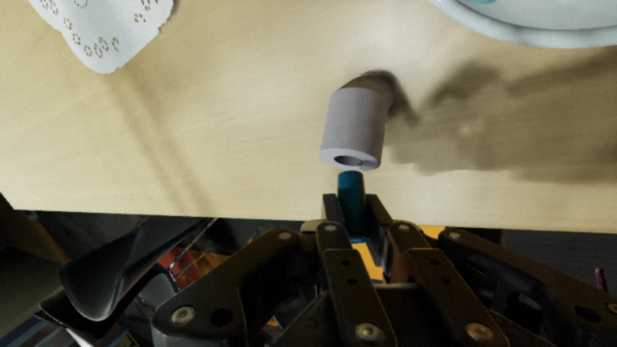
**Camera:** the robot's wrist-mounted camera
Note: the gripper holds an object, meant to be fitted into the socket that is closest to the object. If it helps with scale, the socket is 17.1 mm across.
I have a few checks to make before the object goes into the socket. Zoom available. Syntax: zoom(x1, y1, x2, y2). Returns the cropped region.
zoom(290, 120, 420, 250)
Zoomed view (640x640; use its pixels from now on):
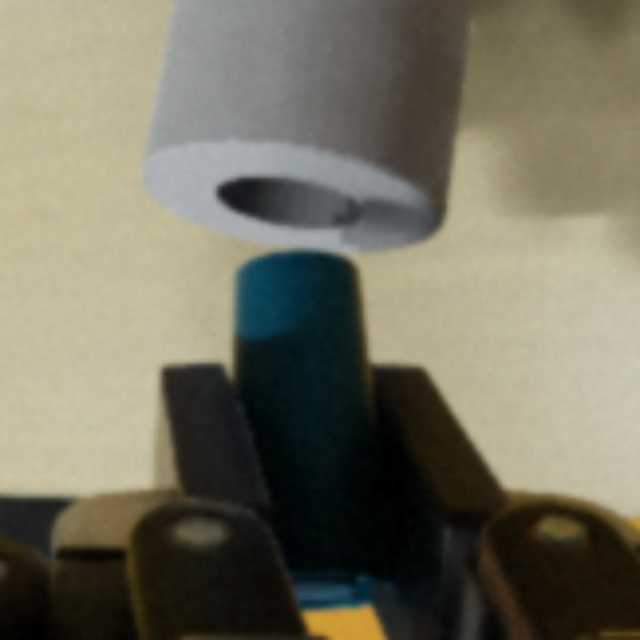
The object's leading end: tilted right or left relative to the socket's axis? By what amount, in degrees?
left, 10.3°
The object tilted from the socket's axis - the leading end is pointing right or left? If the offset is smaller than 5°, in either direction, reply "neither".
left
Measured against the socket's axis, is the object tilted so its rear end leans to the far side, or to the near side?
near side
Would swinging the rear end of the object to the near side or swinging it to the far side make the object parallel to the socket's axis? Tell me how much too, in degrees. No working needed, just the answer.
far side, 7.6°
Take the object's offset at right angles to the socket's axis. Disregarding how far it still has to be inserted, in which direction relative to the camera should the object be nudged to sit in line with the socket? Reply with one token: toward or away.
away
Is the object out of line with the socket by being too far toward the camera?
Yes
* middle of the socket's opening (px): (289, 203)
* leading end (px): (296, 273)
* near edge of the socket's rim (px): (293, 179)
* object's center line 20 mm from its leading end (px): (303, 448)
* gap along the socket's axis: 9 mm
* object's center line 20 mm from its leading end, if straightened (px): (268, 450)
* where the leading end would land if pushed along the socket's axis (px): (309, 195)
